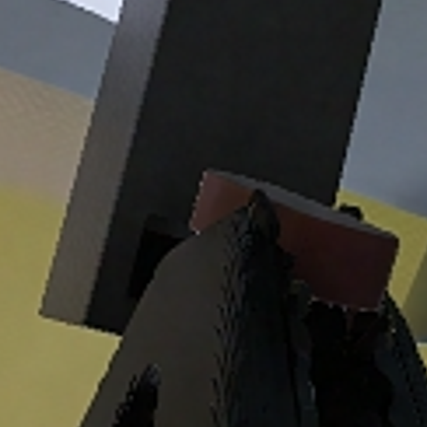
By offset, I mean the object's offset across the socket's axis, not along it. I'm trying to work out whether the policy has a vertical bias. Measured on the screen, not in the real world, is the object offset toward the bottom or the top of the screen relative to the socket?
Top

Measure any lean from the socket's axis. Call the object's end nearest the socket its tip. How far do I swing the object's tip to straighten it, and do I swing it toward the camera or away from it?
4°, toward the camera

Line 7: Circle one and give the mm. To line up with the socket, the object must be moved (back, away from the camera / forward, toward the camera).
Back, away from the camera, 4.3 mm

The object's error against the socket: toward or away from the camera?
Toward

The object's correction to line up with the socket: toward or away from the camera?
Away

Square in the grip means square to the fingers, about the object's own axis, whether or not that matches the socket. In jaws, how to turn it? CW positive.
+7°

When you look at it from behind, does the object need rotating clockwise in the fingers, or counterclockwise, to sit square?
clockwise

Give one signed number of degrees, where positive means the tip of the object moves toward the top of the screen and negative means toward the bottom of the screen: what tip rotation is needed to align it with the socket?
-13
